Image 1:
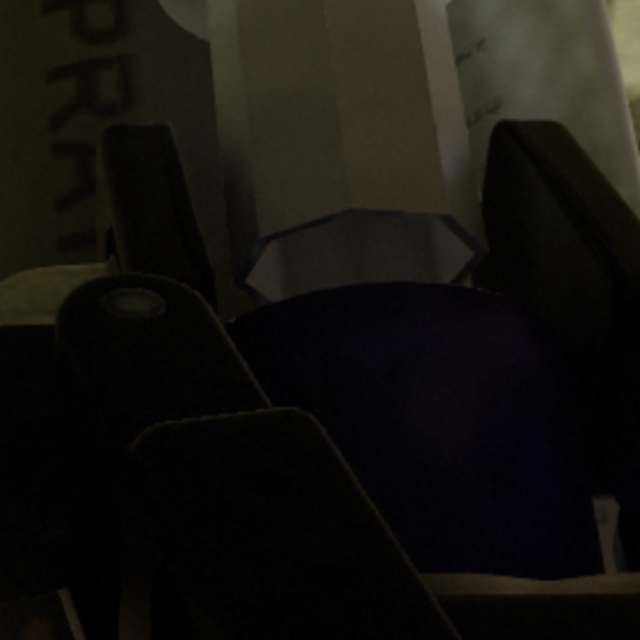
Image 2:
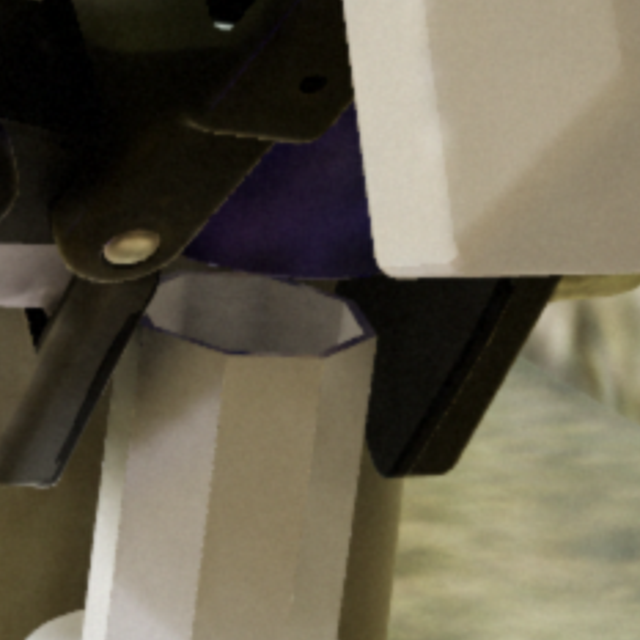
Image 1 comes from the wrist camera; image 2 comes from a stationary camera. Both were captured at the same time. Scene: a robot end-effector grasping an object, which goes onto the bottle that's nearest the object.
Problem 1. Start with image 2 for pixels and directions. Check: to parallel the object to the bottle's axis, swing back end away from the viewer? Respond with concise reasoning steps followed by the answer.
If it were straight, the object would be seen about 71° from end-on
It's seen about 68° from end-on
Its back end leans 71 - 68 = 3° toward the viewer, so its leading end points away from the viewer
So: yes

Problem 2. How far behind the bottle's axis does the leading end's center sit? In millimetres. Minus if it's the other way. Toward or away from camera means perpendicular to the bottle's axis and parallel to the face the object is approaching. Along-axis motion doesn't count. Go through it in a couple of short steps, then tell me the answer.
Image 2: leading end at (255, 201), bottle at (250, 313)
Image 1: leading end at (366, 376), bottle at (357, 268)
Let g be the gap along the axis, d the offset away from image 2's camera, and s the offset to the right in image 2
s ≈ -0.8 mm
In image 2 it looks 10.3 mm out along the axis: 0.94 g + 0.33 d = 10.3
In image 1 it looks -0.5 mm across the axis (right is positive): -0.61 d - 0.79 s = -0.5
Solving: g = 10.3 mm, d = 1.9 mm
So: 1.9

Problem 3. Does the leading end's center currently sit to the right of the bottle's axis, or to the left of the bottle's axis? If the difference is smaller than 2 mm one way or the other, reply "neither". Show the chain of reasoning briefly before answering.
Leading end at (255, 201), bottle at (250, 313)
Gap along the axis ≈ 10.2 mm
Pushed straight on, it lands at (242, 305)
Its miss has a component of 8.3 px to the left
Scale that way ≈ 10.83 px/mm
Offset = 8.3 / 10.83 = 0.8 mm
So: neither

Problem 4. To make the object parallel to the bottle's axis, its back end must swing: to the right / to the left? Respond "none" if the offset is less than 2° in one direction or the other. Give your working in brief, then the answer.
Leading end at (255, 201)
10 mm back along its center line: (273, 101)
If it were straight, that would be at (269, 98)
The difference has a component of 5.2 px to the right
At about 10.95 px/mm, that's 5.2 / 10.95 = 0.5 mm
Its back end leans asin(0.5 / 10) = 3° that way, so its leading end points to the left
So: left
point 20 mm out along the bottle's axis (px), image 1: (384, 467)
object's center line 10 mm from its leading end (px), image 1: (379, 475)
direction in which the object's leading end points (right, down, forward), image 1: [0.00, -0.84, 0.54]
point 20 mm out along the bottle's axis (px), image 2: (276, 108)
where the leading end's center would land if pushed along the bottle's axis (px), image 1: (353, 277)
